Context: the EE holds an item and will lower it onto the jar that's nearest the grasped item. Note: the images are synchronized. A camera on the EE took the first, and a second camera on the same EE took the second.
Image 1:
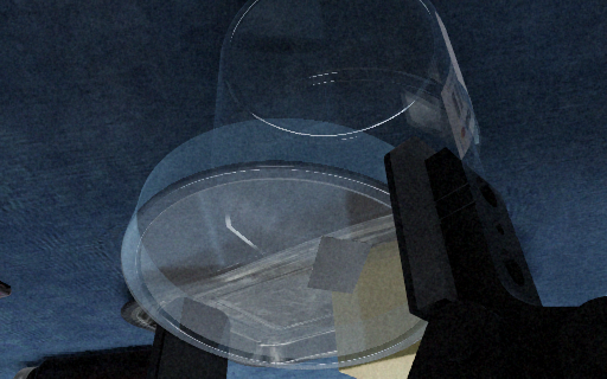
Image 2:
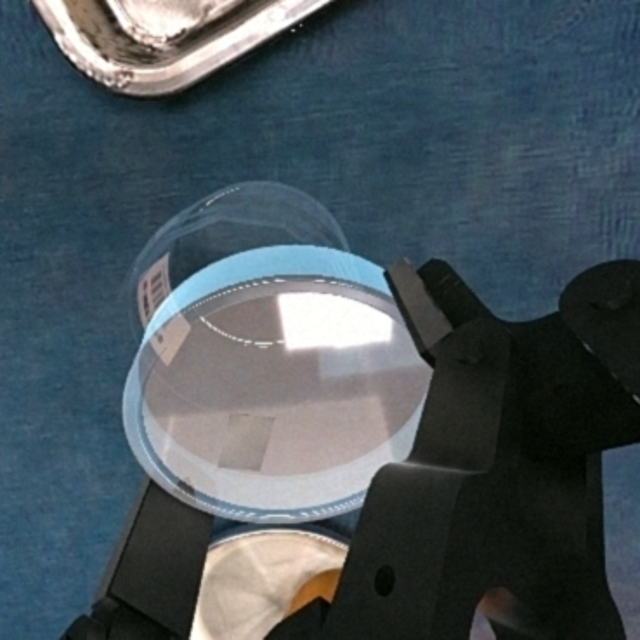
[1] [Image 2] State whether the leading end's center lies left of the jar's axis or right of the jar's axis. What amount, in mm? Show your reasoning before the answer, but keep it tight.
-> Leading end at (290, 376), jar at (239, 333)
Gap along the axis ≈ 14.7 mm
Pushed straight on, it lands at (292, 350)
Its miss has a component of 55.3 px right
Scale that way ≈ 3.12 px/mm
Offset = 55.3 / 3.12 = 17.7 mm
Final answer: Right, 17.7 mm
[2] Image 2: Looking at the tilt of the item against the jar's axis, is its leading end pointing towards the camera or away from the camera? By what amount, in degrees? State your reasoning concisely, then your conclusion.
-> If it were straight, the item would be seen about 33° from end-on
It's seen about 44° from end-on
Its rear end leans 44 - 33 = 11° away from the camera, so its leading end points towards the camera
Final answer: Towards, 11°
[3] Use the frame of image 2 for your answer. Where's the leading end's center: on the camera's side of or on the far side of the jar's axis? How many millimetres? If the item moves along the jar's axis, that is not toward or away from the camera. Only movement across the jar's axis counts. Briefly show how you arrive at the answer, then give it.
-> Image 2: leading end at (290, 376), jar at (239, 333)
Image 1: leading end at (292, 245), jar at (349, 207)
Let g be the gap along the axis, d the offset away from image 2's camera, and s the offset to the right in image 2
s ≈ 17.7 mm
In image 2 it looks 6.8 mm out along the axis: 0.48 g + 0.87 d - 0.12 s = 6.8
In image 1 it looks 8.5 mm out along the axis: 0.84 g - 0.53 d - 0.15 s = 8.5
Solving: g = 14.7 mm, d = 2.2 mm
Final answer: Far side, 2.2 mm
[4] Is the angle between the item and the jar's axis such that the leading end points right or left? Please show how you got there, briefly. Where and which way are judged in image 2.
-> Leading end at (290, 376)
10 mm back along its center line: (292, 404)
If it were straight, that would be at (289, 398)
The difference has a component of 4.6 px right
At about 3.8 px/mm, that's 4.6 / 3.8 = 1.2 mm
Its rear end leans asin(1.2 / 10) = 7° that way, so its leading end points left
Final answer: Left
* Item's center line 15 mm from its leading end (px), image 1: (288, 292)
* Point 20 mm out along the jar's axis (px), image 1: (356, 268)
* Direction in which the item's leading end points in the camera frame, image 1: [0.05, -0.68, 0.73]
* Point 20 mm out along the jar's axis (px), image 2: (227, 368)
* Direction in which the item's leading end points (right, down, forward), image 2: [-0.08, -0.39, 0.92]
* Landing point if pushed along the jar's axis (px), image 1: (291, 201)
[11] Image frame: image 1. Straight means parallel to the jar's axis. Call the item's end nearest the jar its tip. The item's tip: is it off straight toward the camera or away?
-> Away, by 11°.
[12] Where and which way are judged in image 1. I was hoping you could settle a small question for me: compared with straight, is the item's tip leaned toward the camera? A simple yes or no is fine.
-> No
